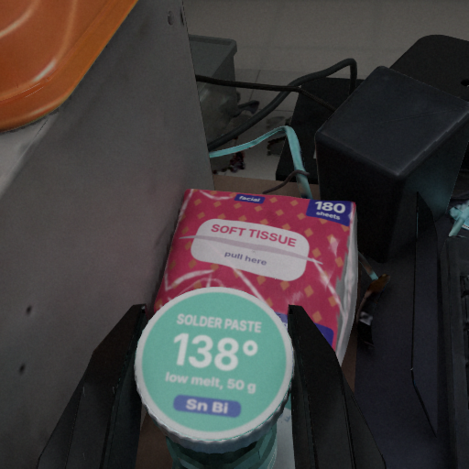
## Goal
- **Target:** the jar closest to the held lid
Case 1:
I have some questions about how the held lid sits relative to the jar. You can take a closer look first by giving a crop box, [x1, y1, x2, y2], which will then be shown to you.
[90, 189, 370, 469]
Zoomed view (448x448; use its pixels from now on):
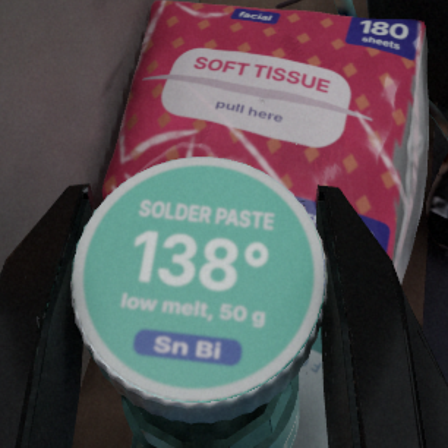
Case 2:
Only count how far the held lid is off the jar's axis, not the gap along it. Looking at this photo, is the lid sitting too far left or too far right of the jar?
It's sitting too far right.
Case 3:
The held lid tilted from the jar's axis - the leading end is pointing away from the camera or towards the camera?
away
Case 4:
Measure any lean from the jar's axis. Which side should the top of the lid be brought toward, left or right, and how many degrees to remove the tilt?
Left, 2.8°
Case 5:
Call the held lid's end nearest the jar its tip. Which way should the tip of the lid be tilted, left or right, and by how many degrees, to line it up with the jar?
Right, 2.8 degrees
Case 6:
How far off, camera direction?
1 mm too close to the camera.
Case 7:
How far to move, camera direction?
1 mm away from the camera.
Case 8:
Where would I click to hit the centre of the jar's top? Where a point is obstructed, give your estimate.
(203, 358)
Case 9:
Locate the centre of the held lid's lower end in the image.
(202, 295)
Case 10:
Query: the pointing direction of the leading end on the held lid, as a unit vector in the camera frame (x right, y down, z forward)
[0.01, 0.56, 0.83]
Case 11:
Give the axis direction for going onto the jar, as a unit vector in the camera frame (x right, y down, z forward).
[0.09, 0.65, 0.75]
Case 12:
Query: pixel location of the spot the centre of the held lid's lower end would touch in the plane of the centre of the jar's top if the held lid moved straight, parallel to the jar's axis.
(220, 360)
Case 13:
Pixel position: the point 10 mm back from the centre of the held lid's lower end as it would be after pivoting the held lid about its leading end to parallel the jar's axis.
(193, 266)
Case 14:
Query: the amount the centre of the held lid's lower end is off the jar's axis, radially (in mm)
3
